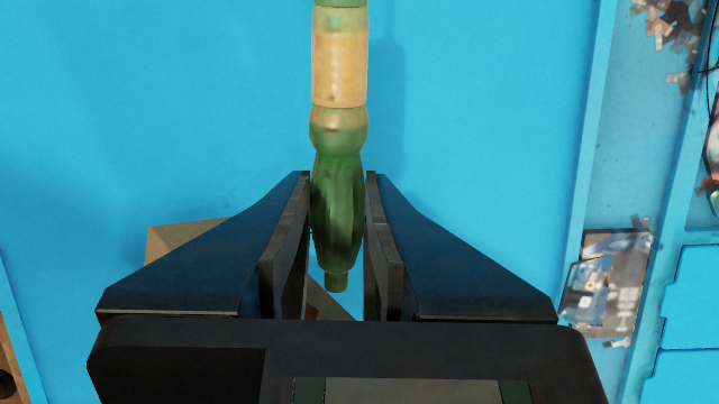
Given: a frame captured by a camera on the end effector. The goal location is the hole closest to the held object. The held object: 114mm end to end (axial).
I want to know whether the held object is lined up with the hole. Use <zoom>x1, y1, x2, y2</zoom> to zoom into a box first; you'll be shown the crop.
<zoom>140, 44, 500, 404</zoom>
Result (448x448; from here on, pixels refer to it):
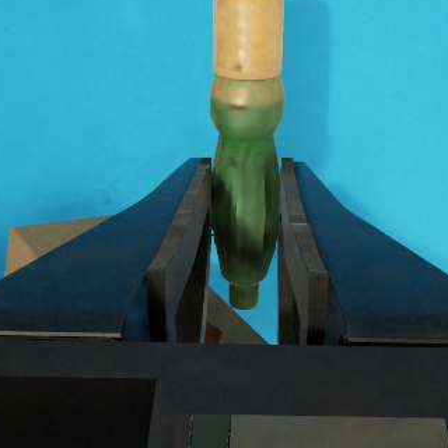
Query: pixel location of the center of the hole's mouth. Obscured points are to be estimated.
(189, 336)
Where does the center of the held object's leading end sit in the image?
(243, 302)
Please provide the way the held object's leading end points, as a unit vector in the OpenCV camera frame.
[-0.03, 0.92, 0.40]
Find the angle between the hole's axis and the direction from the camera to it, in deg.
54
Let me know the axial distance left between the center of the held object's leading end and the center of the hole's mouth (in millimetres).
11.9
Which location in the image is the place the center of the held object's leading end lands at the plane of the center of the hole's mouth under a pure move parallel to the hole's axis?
(231, 344)
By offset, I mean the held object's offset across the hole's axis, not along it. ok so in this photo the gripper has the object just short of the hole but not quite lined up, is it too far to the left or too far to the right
too far to the right
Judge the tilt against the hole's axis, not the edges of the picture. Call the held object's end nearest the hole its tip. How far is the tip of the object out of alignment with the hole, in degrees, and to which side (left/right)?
13 degrees, right
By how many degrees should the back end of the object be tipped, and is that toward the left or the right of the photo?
13°, toward the right.
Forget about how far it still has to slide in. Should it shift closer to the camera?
Yes
